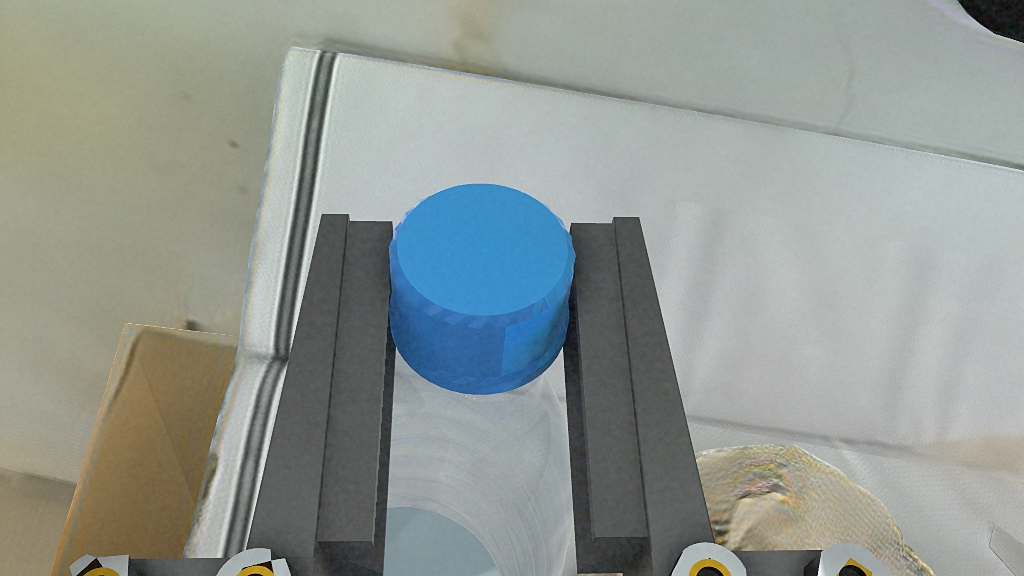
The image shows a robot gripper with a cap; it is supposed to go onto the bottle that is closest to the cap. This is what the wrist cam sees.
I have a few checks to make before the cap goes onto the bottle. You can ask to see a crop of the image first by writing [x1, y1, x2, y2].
[360, 210, 620, 470]
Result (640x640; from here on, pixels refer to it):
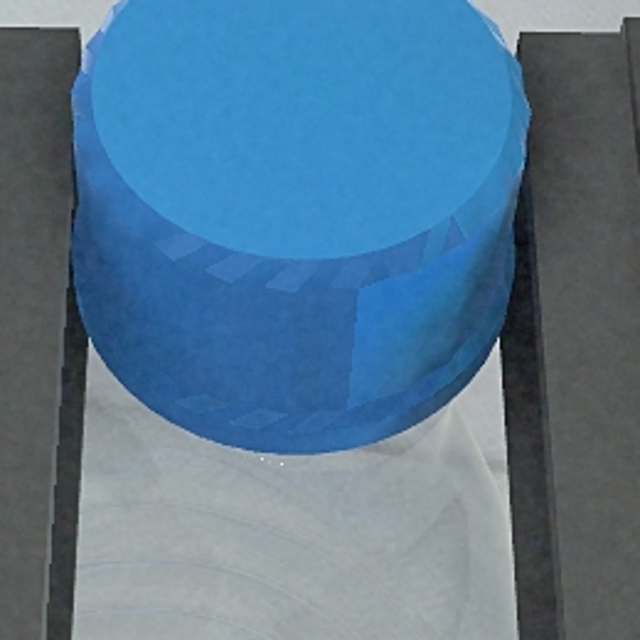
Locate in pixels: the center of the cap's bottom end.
(293, 264)
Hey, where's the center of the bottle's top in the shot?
(306, 314)
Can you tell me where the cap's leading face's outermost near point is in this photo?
(240, 450)
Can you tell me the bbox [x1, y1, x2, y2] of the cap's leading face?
[74, 95, 509, 455]
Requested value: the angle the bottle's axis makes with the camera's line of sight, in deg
33°
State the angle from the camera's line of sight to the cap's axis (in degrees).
34°
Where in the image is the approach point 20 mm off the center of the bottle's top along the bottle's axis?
(351, 160)
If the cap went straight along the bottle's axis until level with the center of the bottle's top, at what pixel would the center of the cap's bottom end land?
(285, 295)
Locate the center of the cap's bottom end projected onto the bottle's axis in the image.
(315, 283)
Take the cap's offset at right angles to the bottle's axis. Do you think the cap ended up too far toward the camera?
No
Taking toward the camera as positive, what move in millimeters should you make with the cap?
1 mm
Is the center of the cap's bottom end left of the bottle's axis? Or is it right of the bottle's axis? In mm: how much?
Left, 2 mm
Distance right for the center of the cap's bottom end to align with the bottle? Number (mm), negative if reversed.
2
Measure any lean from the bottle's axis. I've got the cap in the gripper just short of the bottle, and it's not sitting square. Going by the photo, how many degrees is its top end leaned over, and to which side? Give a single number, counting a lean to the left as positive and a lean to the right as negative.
7°
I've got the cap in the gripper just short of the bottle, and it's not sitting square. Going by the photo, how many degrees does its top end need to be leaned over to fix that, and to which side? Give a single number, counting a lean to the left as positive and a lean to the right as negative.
-7°
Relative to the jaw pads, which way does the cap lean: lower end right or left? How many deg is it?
0°
